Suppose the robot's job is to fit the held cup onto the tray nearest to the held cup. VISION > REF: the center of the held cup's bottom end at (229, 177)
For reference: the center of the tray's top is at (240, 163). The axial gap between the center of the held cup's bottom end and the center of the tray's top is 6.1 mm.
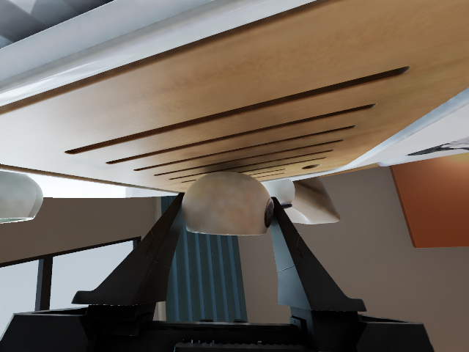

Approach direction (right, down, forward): [-0.12, -0.97, 0.20]
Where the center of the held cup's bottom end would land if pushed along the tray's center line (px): (228, 169)
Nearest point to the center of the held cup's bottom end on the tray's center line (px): (241, 171)
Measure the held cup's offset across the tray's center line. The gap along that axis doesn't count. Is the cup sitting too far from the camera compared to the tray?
Yes
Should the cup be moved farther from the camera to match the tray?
No
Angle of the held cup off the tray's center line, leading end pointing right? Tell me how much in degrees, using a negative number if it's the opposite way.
9.2
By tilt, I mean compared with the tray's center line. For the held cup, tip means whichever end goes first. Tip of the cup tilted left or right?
Right
